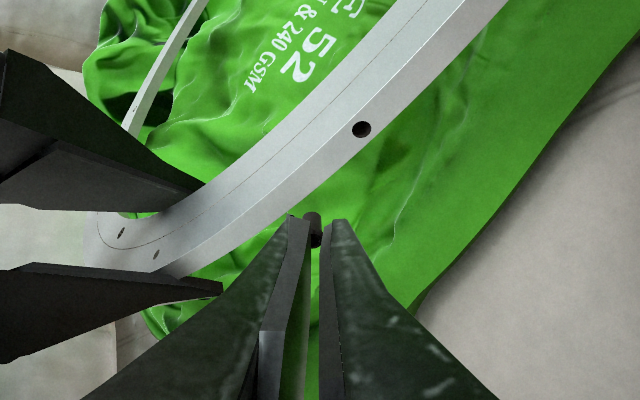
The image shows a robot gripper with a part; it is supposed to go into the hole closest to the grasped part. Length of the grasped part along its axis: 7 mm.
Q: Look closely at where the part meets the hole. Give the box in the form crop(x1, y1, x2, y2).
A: crop(210, 120, 430, 340)
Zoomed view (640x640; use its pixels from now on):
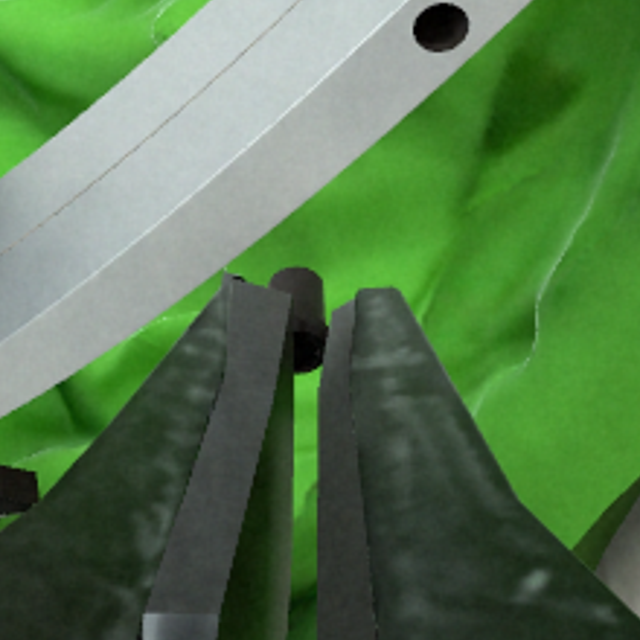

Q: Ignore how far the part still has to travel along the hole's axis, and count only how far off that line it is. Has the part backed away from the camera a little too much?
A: Yes
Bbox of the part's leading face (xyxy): [267, 266, 323, 309]
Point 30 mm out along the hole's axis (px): (511,275)
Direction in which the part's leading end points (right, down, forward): [-0.03, -0.62, 0.78]
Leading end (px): (295,288)
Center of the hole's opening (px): (441,27)

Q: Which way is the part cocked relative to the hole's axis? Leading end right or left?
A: Right

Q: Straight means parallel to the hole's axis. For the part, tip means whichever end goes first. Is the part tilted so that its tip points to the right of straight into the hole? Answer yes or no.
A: yes
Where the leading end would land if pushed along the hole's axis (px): (280,155)
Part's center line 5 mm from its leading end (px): (297,333)
